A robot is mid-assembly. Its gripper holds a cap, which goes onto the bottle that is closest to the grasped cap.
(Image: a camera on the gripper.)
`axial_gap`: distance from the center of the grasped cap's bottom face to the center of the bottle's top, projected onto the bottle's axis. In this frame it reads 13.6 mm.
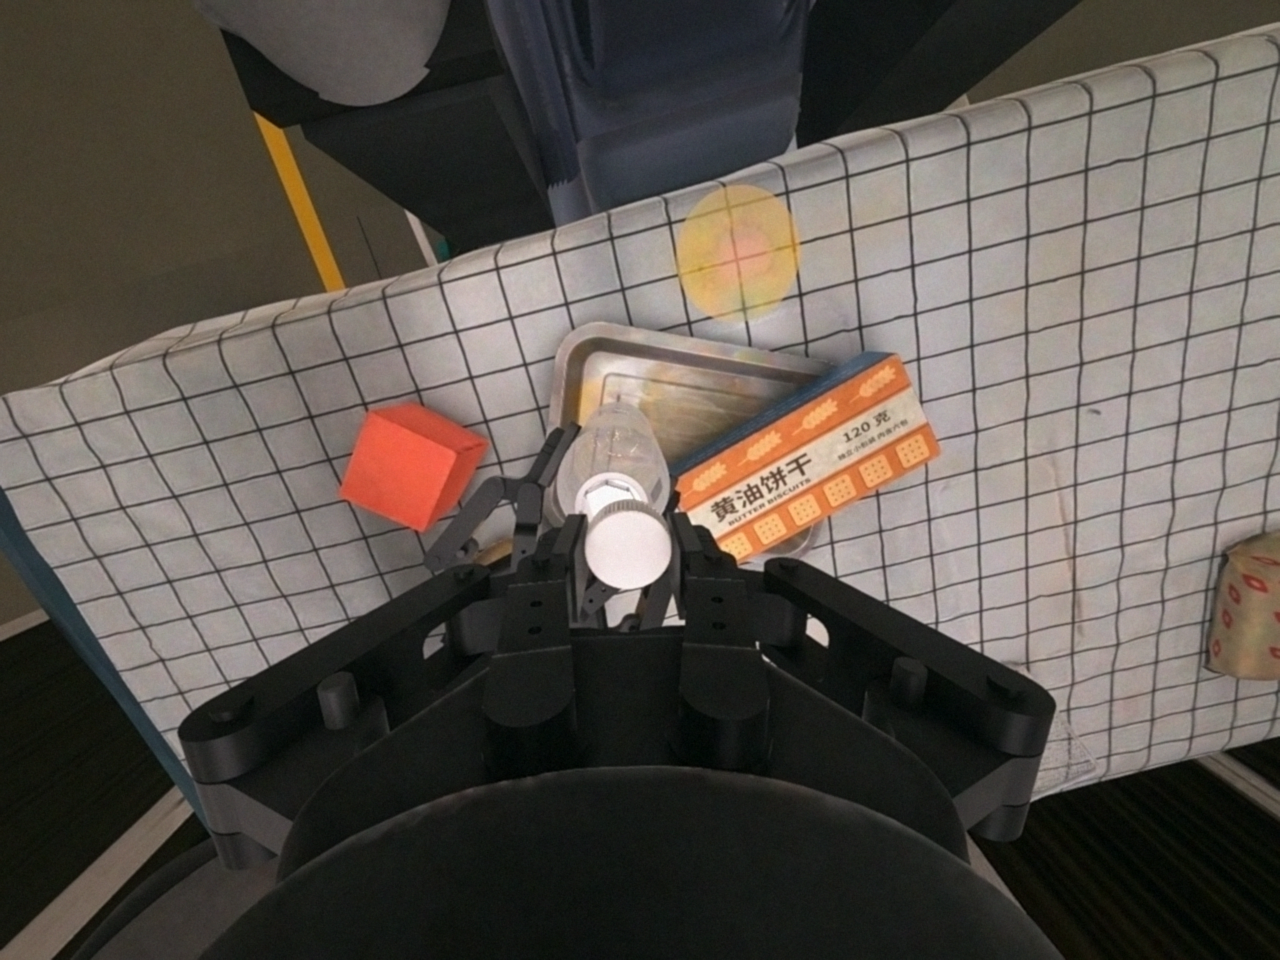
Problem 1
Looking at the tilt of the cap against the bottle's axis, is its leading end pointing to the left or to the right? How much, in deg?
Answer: 0 degrees

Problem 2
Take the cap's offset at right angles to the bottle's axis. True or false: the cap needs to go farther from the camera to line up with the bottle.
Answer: False

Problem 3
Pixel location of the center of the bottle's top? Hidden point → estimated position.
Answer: (608, 516)

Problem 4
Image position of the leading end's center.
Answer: (628, 537)

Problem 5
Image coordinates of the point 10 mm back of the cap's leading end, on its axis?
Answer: (628, 548)

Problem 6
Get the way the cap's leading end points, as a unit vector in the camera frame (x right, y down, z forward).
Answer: [-0.03, -0.26, 0.96]

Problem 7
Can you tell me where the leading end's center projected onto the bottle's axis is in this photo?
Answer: (607, 529)

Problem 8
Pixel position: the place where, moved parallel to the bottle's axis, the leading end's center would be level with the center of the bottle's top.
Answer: (627, 523)

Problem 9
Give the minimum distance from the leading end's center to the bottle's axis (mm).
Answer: 8.0 mm
